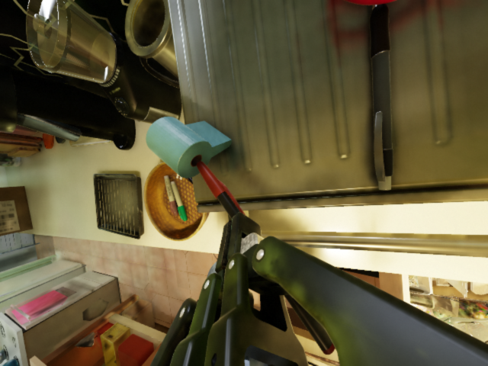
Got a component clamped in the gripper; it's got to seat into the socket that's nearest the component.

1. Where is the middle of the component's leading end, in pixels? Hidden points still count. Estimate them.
(199, 163)
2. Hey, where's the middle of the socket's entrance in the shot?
(196, 160)
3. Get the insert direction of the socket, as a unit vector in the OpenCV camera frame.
[-0.76, -0.59, 0.27]
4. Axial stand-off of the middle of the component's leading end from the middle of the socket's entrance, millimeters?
3.1 mm
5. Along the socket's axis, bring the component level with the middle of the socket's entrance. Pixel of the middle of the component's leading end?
(197, 161)
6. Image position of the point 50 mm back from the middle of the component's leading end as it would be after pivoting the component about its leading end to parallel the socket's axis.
(242, 198)
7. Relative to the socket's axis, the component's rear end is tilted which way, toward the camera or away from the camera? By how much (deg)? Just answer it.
Toward, 3°
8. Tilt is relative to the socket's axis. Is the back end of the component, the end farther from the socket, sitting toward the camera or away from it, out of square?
Toward the camera
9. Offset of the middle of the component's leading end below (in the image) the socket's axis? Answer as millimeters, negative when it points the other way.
0.3
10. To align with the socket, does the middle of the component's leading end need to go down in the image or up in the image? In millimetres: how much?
Up, 0.3 mm
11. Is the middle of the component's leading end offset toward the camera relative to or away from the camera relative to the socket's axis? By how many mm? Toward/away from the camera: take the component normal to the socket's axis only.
Away, 1.7 mm
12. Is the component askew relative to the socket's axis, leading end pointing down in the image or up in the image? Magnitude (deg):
Up, 13°
